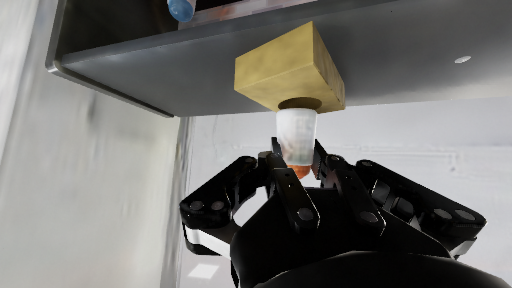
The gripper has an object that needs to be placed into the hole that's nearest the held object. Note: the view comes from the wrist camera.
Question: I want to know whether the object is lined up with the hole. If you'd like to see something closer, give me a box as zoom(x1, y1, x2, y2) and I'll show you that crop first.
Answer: zoom(250, 70, 360, 180)
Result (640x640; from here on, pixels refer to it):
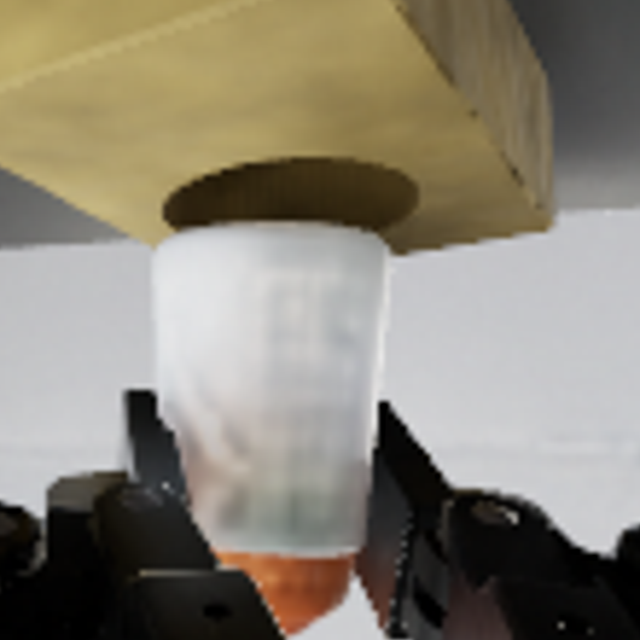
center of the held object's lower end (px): (270, 241)
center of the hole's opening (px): (287, 208)
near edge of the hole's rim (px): (288, 158)
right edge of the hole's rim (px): (420, 201)
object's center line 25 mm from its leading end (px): (264, 405)
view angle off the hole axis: 69°
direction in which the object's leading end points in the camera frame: [0.04, -1.00, 0.00]
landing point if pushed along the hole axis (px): (270, 223)
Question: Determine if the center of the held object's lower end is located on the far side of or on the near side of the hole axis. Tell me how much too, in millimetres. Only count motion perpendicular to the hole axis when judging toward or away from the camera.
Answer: Hard to tell from this view: somewhere between 2.0 mm to the far side and 12.0 mm to the far side. A closer look or another angle would help.
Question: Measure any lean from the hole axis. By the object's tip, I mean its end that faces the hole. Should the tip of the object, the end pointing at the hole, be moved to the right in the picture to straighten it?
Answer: No
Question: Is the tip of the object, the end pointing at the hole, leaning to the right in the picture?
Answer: Yes
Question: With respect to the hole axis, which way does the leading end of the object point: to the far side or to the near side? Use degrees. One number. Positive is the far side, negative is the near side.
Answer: -8
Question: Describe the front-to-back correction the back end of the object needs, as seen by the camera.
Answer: Leaning toward the camera
